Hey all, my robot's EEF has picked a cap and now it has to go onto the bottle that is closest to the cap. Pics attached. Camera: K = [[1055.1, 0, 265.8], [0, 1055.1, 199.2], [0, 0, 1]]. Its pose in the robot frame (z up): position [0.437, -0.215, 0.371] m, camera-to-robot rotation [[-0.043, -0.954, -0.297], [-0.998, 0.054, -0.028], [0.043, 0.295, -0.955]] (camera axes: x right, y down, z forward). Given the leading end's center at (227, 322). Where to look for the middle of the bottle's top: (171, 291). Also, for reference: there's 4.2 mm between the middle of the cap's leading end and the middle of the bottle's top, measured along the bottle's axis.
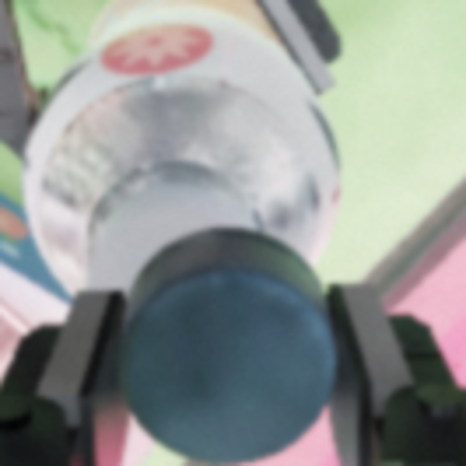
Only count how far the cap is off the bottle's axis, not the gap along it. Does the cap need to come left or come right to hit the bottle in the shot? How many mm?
Left, 8.9 mm
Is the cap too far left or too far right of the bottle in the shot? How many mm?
Right, 8.9 mm
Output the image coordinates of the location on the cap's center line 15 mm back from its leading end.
(227, 365)
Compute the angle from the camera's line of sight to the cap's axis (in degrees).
23.8°
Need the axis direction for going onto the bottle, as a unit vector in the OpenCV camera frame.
[-0.04, -0.29, 0.95]
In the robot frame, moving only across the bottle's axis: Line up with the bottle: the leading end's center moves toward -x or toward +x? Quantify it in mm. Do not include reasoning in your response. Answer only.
+x, 4.0 mm
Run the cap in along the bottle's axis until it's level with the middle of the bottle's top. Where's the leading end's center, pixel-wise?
(227, 311)
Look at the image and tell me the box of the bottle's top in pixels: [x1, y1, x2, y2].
[87, 210, 256, 368]
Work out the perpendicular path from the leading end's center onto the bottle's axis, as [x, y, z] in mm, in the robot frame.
[4.0, 8.5, 0.0]
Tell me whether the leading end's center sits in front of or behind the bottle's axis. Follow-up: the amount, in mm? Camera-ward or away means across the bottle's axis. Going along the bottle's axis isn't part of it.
behind, 3.1 mm
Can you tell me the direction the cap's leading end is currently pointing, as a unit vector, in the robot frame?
[0.00, -0.01, -1.00]
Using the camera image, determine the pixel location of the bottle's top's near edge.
(174, 209)
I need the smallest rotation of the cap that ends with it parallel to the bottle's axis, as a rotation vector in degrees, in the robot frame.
[0, 0, 0]
